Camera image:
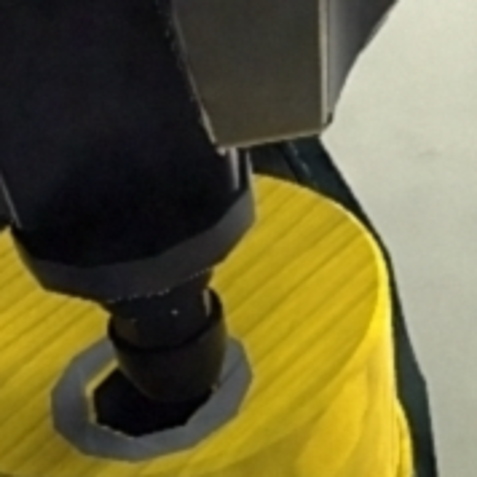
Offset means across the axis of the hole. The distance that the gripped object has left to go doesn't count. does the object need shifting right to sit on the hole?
no

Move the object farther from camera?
Yes

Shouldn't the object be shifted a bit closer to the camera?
No
